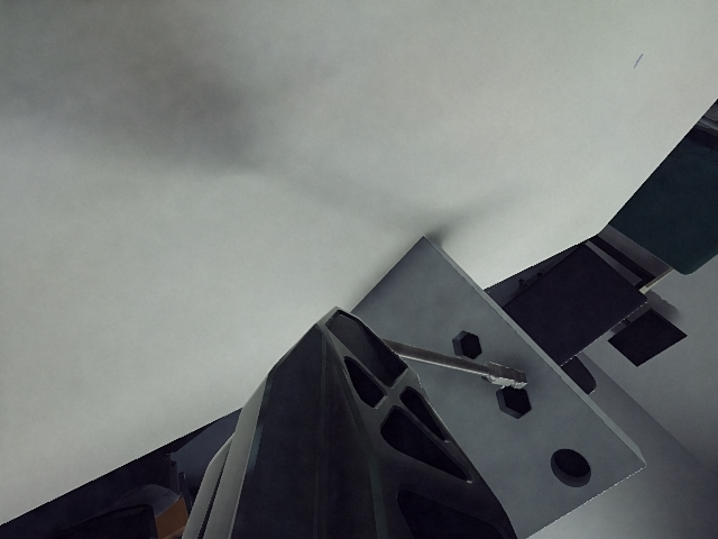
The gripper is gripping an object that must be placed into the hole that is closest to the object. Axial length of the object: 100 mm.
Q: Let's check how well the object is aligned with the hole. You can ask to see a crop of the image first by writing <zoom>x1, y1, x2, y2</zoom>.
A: <zoom>430, 310, 560, 440</zoom>
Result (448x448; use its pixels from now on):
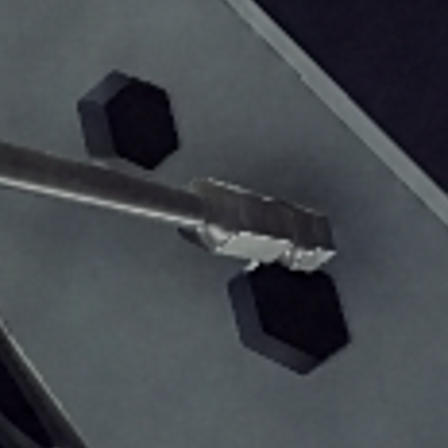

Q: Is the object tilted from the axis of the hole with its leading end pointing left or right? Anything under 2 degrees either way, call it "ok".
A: Right

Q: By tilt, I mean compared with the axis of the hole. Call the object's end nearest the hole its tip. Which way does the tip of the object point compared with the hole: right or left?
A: Right

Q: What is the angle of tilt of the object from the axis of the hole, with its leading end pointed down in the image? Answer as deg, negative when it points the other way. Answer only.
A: 8.6

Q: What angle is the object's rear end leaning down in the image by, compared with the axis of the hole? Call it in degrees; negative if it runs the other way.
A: -8.6

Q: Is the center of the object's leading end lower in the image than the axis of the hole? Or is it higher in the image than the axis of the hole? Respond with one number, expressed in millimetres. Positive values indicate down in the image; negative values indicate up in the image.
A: -8.3
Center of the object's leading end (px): (306, 238)
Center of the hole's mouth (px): (286, 311)
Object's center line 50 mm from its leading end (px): (75, 182)
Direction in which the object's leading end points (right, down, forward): [0.69, 0.31, 0.65]

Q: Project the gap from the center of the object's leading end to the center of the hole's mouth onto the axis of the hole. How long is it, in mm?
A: Hard to tell from nearly end-on: probably 0 to 8 mm. A look from the side would settle it.
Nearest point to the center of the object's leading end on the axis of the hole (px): (281, 314)
